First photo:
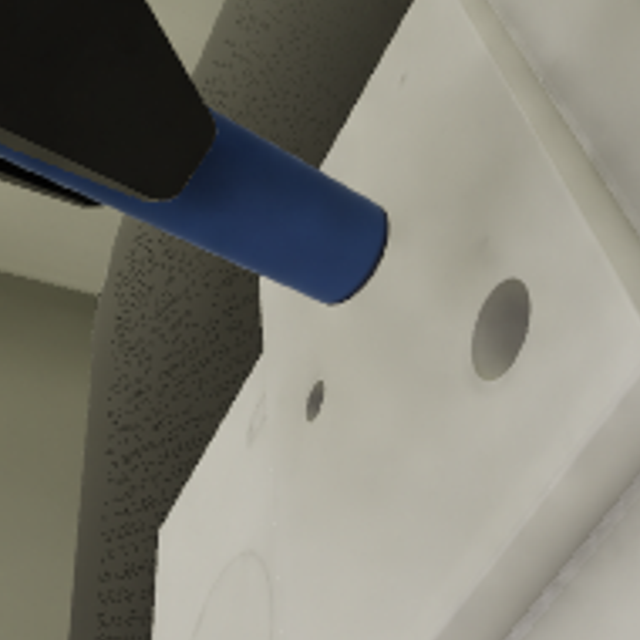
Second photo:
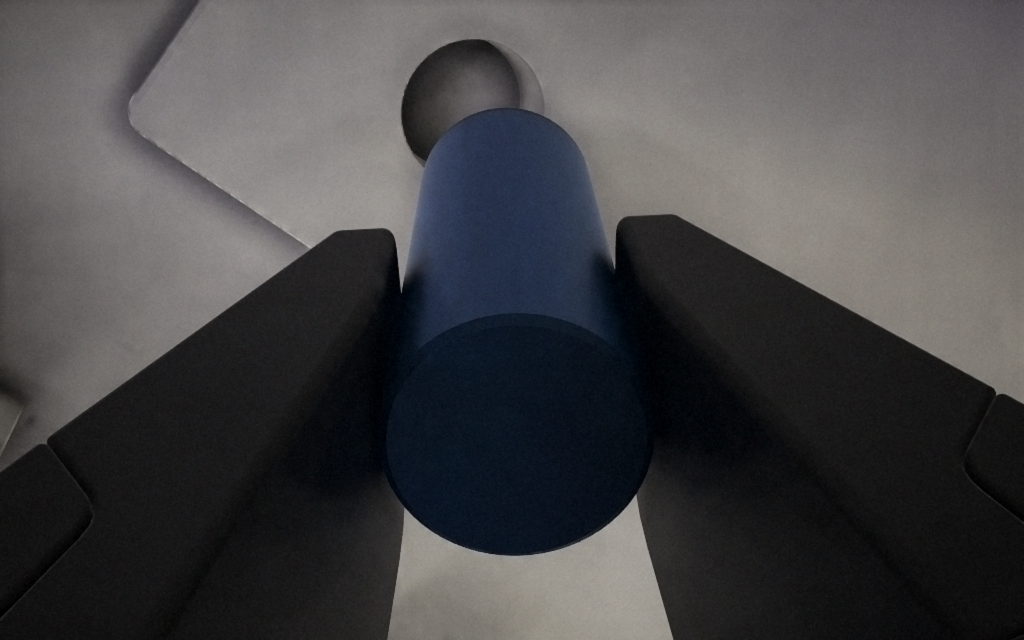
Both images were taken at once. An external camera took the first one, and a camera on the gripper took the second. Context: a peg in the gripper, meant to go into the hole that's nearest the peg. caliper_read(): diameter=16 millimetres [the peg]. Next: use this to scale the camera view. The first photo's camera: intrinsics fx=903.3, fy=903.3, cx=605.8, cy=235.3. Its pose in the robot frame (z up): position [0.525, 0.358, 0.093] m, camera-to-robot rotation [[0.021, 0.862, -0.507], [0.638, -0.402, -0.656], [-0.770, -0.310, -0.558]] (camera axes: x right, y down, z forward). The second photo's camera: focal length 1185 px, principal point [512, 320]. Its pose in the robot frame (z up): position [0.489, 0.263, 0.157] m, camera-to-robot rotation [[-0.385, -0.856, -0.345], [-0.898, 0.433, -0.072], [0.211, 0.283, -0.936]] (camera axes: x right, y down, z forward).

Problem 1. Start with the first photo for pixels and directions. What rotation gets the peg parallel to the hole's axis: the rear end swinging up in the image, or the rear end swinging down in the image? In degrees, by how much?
Down, 8.1°

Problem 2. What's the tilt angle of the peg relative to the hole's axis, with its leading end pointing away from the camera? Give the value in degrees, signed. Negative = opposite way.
10.3

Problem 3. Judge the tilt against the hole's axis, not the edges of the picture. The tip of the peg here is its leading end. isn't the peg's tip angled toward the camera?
no

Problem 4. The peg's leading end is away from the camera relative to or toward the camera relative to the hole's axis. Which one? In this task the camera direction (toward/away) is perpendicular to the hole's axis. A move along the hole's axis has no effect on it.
Toward

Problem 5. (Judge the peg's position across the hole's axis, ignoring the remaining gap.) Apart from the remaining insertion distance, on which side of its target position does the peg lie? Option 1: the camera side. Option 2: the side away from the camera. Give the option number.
1

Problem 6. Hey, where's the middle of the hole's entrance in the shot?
[499, 328]

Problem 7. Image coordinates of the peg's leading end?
[353, 254]

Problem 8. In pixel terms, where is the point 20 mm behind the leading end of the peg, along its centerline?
[228, 190]

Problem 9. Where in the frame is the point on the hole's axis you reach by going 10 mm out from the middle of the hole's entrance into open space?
[444, 312]

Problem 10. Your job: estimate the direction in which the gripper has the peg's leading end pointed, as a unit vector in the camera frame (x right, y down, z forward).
[0.61, 0.42, 0.67]

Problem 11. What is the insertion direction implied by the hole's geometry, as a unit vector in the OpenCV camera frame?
[0.77, 0.31, 0.56]

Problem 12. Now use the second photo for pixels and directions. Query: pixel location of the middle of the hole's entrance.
[474, 113]

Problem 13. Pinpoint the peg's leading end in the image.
[505, 189]

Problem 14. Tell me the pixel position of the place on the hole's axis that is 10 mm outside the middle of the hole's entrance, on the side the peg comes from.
[490, 124]

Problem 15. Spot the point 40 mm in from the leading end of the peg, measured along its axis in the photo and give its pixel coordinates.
[514, 377]

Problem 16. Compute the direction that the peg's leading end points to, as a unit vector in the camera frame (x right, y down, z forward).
[-0.02, -0.40, 0.92]

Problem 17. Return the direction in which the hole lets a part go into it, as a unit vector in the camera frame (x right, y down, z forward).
[-0.21, -0.28, 0.94]

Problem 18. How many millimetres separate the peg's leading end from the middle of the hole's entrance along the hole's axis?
27 mm

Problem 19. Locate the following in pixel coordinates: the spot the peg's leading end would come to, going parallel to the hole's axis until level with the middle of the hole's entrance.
[457, 147]

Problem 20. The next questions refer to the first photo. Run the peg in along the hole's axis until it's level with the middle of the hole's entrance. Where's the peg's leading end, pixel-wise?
[511, 305]
